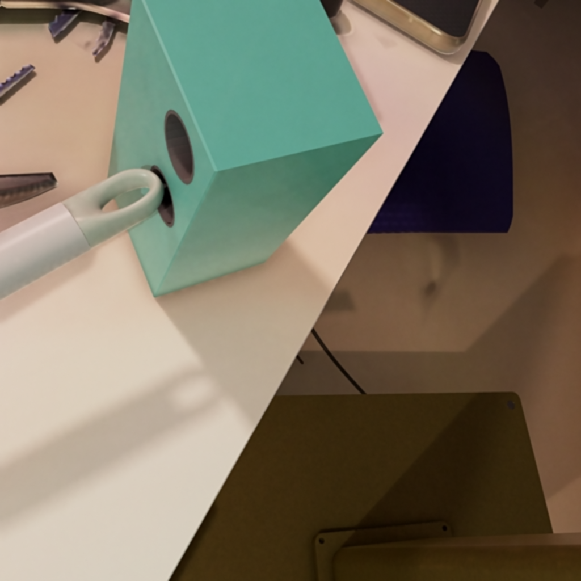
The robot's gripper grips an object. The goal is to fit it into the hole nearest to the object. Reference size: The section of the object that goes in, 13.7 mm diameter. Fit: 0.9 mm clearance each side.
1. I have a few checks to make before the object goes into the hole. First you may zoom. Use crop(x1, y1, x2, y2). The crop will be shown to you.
crop(0, 30, 310, 340)
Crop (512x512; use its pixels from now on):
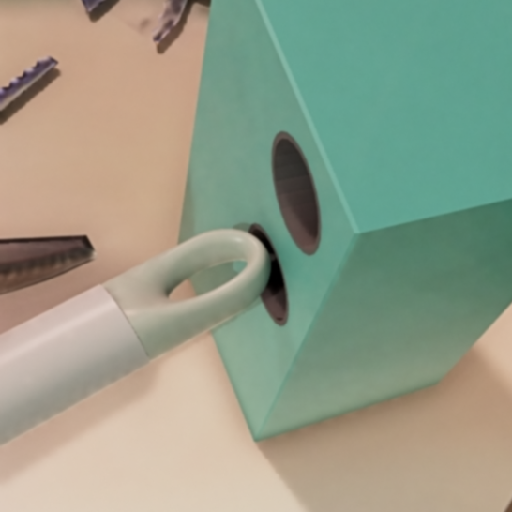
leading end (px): [265, 249]
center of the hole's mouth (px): [267, 275]
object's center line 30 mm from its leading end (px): [92, 341]
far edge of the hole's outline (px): [255, 277]
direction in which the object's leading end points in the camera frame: [0.77, -0.52, 0.35]

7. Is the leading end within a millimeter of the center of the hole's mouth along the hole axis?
yes
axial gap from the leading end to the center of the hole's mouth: 0.8 mm
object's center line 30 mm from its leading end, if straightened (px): [69, 293]
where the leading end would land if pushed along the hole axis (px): [269, 248]

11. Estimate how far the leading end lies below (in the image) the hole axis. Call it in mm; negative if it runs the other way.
-4.1

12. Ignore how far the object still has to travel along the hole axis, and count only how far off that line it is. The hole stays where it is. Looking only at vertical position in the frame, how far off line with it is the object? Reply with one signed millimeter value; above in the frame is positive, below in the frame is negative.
+4.1 mm

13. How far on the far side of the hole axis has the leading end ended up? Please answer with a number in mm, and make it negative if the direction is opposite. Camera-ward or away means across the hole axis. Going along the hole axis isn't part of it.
-5.0
